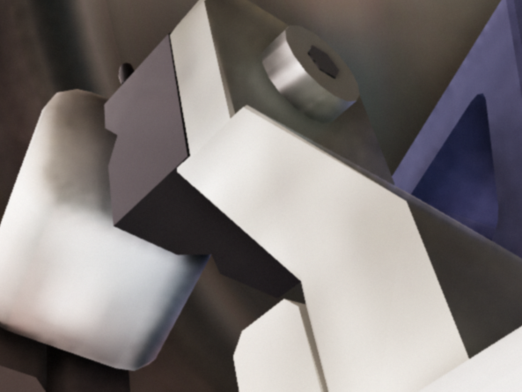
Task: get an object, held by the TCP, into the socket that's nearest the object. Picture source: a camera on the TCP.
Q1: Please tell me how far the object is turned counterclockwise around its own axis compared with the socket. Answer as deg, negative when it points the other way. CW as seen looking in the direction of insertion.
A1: 7

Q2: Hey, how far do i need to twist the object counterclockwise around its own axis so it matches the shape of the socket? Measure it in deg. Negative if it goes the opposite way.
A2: -7

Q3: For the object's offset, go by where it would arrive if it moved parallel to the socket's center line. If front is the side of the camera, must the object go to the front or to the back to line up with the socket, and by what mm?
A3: To the front, 5.4 mm.
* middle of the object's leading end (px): (191, 258)
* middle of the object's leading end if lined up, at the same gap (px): (233, 149)

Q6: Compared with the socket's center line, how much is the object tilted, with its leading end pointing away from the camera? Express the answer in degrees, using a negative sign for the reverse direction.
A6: 5

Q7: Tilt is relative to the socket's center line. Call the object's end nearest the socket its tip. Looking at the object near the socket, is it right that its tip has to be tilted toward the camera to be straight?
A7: Yes
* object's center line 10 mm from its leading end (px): (93, 223)
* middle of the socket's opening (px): (441, 221)
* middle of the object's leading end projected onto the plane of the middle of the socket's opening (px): (389, 327)
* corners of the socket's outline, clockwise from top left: (483, 81), (501, 231), (398, 365), (398, 213)
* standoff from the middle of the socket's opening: 19.9 mm
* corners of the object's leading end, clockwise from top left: (229, 138), (221, 254), (150, 384), (167, 260)

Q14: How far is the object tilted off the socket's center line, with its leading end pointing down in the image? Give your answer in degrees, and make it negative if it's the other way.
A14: 0
